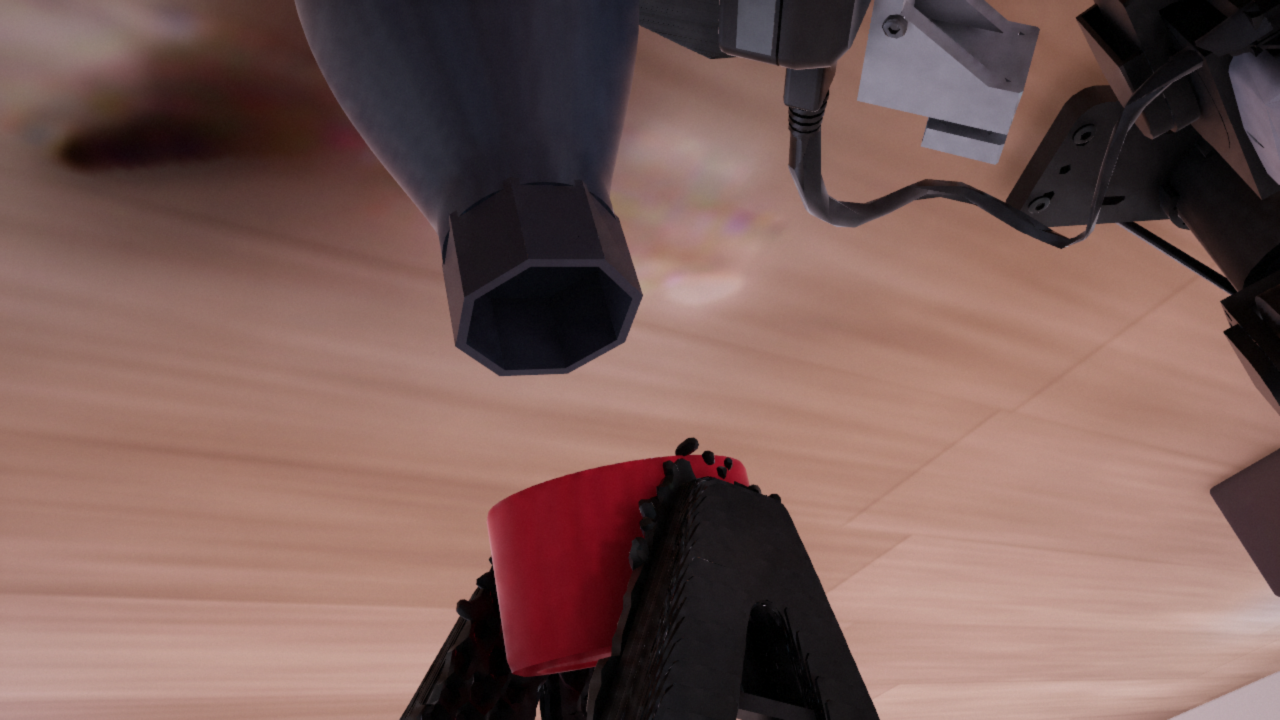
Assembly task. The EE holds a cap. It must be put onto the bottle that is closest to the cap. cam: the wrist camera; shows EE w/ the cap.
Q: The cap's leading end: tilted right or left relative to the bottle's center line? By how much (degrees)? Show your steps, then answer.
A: Leading end at (616, 492)
10 mm back along its center line: (632, 573)
If it were straight, that would be at (635, 566)
The difference has a component of 4.6 px left
At about 8.51 px/mm, that's 4.6 / 8.51 = 0.5 mm
Its rear end leans asin(0.5 / 10) = 3° that way, so its leading end points right
So: Right, 3°
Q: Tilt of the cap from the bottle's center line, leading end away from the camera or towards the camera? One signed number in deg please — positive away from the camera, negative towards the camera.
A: -16
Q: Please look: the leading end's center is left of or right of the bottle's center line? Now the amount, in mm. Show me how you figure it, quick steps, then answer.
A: Leading end at (616, 492), bottle at (549, 321)
Gap along the axis ≈ 28.1 mm
Pushed straight on, it lands at (572, 317)
Its miss has a component of 23.1 px right
Scale that way ≈ 7.25 px/mm
Offset = 23.1 / 7.25 = 3.2 mm
So: Right, 3.2 mm
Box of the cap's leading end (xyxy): [486, 452, 743, 525]
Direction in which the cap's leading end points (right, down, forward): [-0.19, -0.93, 0.32]
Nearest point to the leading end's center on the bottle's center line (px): (590, 497)
